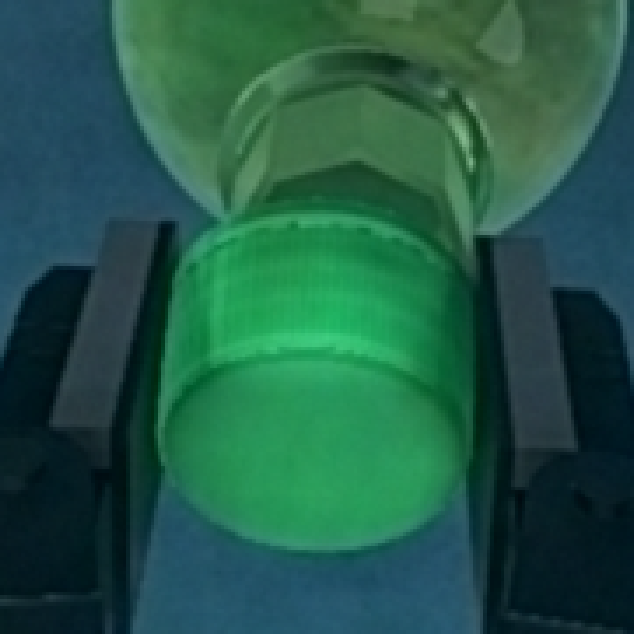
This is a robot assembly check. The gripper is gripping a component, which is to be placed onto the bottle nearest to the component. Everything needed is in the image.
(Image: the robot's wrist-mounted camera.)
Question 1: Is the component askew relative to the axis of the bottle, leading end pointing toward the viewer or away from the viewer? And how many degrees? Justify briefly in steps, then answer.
If it were straight, the component would be seen about 32° from end-on
It's seen about 46° from end-on
Its back end leans 46 - 32 = 14° away from the viewer, so its leading end points toward the viewer
Answer: Toward, 14°
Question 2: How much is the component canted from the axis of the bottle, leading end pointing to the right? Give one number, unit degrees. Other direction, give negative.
-1
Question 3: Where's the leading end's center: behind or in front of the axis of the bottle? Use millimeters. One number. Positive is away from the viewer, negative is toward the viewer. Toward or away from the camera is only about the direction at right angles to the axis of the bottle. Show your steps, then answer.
Leading end at (323,310), bottle at (348,258)
Gap along the axis ≈ 4.2 mm
Pushed straight on, it lands at (325,288)
Its miss has a component of 31.7 px away from the viewer
Scale that way ≈ 8.63 px/mm
Offset = 31.7 / 8.63 = 3.7 mm
Answer: 3.7
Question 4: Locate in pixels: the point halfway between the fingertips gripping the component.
(320,342)
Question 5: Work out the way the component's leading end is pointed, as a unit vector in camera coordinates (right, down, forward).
[0.04, -0.57, 0.82]
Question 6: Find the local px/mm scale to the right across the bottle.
9.9
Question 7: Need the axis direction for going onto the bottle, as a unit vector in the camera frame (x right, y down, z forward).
[0.05, -0.35, 0.93]
